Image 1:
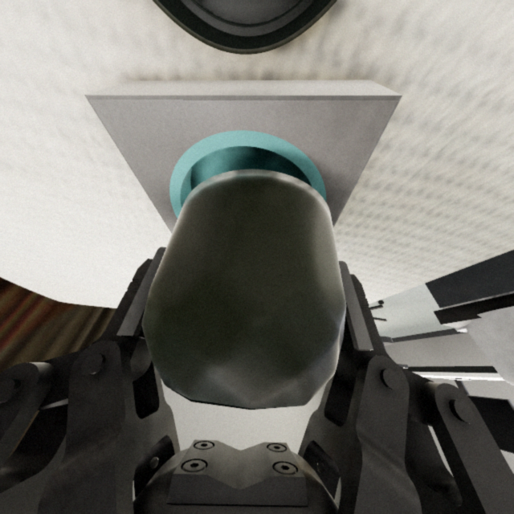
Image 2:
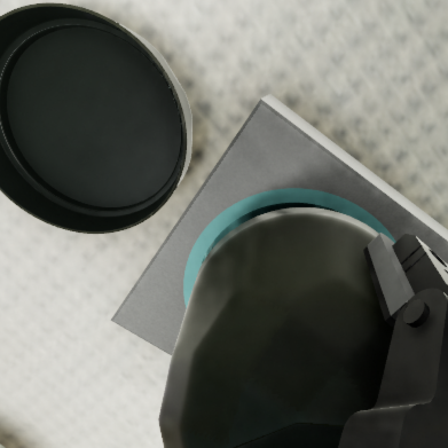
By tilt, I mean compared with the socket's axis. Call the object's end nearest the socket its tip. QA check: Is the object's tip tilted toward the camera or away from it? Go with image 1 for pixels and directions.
The tip is tilted 5° toward the camera.
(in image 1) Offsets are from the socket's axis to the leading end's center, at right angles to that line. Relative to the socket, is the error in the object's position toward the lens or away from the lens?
Toward the lens
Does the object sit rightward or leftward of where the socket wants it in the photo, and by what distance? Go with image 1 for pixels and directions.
Rightward, 5.3 mm
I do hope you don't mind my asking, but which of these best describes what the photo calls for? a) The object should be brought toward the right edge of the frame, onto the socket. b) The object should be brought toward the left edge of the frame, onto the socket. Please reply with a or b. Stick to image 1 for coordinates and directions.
b
